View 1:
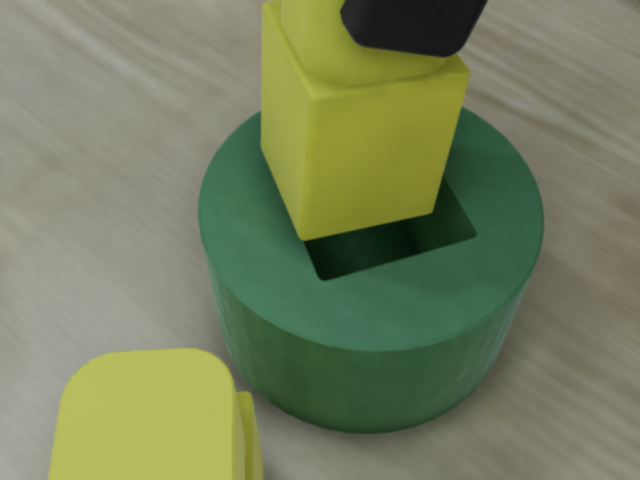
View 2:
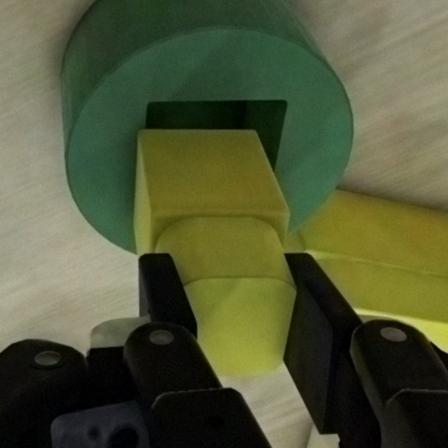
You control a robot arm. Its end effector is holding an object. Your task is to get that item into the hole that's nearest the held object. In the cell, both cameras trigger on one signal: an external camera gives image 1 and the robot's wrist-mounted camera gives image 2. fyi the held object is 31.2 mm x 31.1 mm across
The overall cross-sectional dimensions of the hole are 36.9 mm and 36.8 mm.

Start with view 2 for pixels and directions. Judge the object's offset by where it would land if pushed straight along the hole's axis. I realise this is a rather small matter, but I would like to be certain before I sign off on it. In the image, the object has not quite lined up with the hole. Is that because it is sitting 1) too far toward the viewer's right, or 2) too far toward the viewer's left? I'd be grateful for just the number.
2
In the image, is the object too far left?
Yes
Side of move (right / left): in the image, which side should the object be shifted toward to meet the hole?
Right
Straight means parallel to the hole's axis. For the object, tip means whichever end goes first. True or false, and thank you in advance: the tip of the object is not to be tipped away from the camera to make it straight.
True
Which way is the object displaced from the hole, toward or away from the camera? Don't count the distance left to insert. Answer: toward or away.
away
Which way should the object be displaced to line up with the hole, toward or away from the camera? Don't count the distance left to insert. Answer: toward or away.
toward
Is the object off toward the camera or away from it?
away
